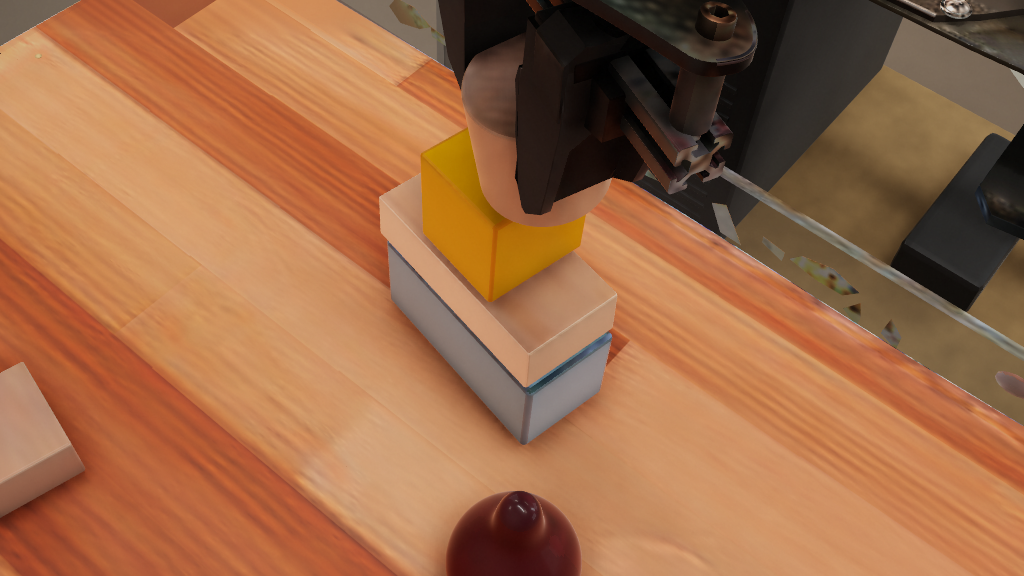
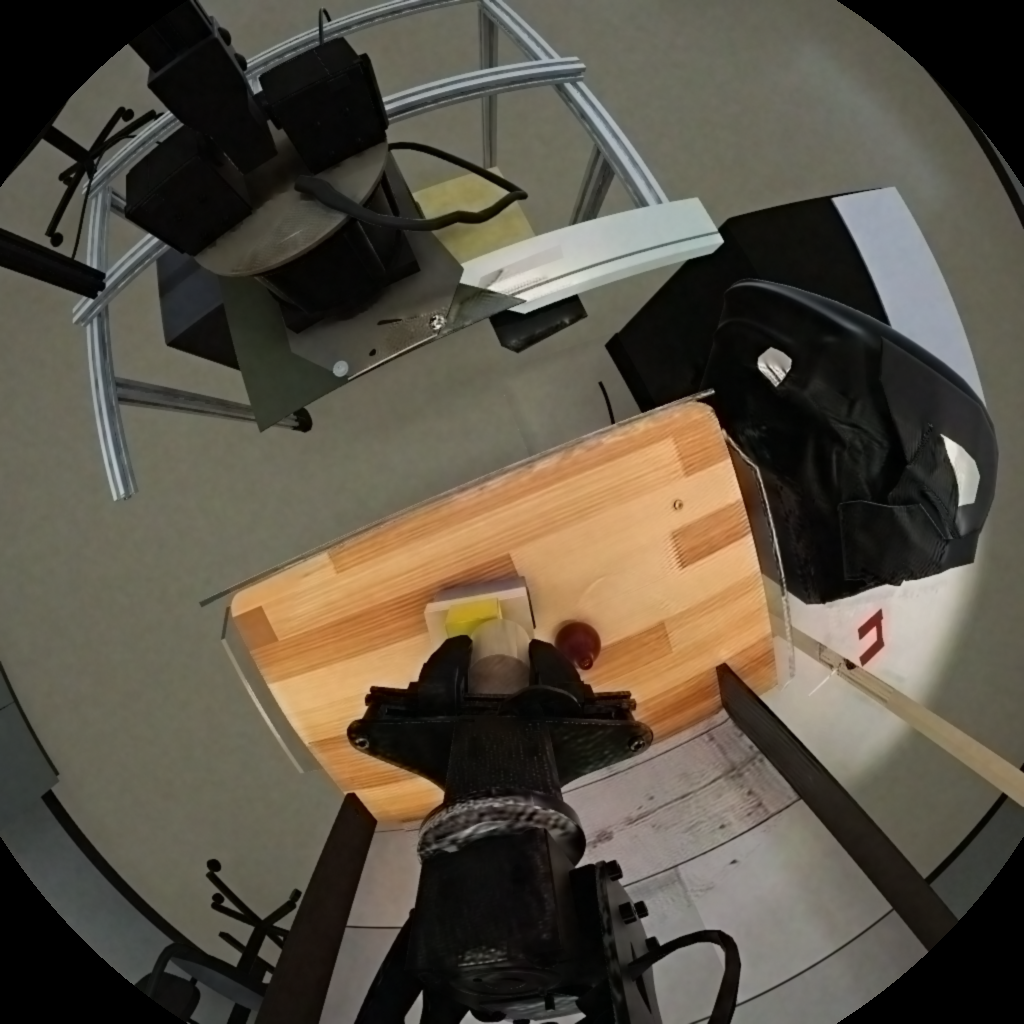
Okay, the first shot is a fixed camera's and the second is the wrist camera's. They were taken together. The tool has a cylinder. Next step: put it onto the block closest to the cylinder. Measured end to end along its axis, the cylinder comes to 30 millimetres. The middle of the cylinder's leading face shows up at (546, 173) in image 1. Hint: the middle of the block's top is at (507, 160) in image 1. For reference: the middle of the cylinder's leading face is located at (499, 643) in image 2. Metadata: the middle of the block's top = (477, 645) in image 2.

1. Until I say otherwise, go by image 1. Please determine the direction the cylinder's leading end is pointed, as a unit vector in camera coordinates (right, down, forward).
[0.10, 0.51, 0.85]
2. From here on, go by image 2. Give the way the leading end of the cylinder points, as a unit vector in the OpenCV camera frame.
[-0.03, -0.27, 0.96]
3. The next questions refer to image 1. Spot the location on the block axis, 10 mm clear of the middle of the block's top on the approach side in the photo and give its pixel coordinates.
(509, 130)
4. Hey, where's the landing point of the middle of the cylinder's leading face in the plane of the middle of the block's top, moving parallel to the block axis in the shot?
(544, 189)
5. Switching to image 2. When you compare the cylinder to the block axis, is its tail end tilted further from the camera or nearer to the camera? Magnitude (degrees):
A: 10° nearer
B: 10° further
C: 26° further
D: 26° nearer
B
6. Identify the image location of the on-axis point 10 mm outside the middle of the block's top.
(476, 653)
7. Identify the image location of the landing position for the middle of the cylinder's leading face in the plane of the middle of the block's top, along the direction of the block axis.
(499, 639)
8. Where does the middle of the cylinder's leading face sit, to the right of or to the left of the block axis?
right
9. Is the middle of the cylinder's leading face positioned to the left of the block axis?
no
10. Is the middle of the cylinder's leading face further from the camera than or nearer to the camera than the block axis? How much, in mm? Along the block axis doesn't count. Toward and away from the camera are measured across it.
4 mm nearer
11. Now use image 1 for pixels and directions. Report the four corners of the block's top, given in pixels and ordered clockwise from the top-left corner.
(417, 152), (517, 96), (596, 168), (495, 230)
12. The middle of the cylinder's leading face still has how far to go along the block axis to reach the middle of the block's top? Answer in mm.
5 mm
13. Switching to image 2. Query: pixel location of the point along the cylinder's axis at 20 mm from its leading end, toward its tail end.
(499, 667)
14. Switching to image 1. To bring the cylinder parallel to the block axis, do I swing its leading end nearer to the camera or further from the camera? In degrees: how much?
5° nearer
